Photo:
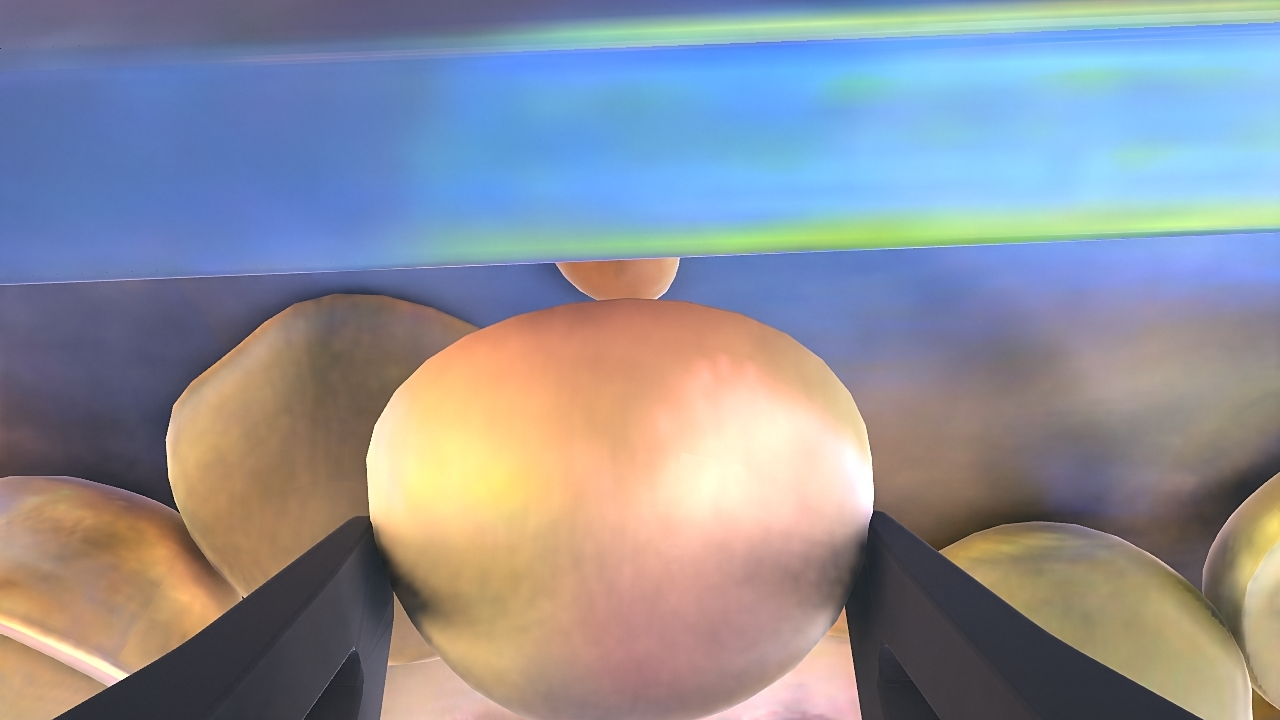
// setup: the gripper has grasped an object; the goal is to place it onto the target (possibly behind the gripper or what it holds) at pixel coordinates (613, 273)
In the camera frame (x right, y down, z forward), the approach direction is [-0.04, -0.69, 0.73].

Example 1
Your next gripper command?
It's lined up and straight, so slide it straight on.
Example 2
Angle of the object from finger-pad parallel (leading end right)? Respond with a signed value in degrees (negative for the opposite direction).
0
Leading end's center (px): (623, 485)
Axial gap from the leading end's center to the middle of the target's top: 0.0363 m
